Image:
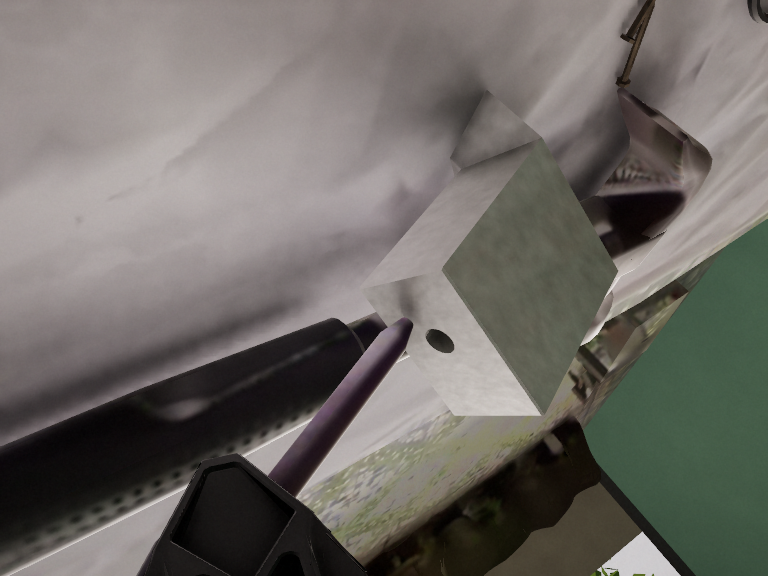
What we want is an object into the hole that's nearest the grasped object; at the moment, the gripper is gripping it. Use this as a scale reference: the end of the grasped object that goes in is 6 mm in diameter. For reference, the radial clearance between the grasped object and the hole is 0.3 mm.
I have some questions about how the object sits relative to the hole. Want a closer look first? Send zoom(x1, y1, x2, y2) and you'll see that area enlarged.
zoom(320, 180, 550, 410)
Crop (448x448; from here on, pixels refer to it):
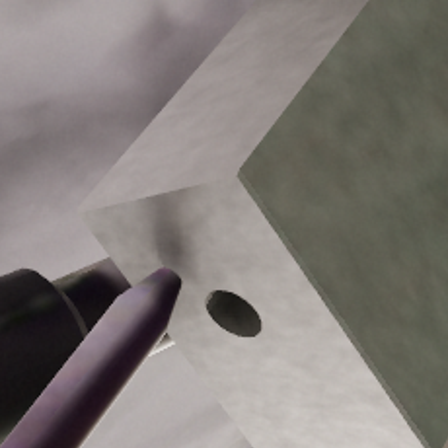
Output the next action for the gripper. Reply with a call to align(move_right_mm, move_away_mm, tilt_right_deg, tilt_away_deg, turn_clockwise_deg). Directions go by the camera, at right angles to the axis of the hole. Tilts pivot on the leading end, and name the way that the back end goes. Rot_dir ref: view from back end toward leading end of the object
align(7.4, 0.2, 0, 0, 0)
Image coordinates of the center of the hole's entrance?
(233, 314)
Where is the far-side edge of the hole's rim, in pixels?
(222, 328)
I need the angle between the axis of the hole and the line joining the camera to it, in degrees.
55.9
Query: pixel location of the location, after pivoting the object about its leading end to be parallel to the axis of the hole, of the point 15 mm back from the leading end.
(90, 382)
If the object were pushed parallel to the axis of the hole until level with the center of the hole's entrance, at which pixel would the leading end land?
(175, 270)
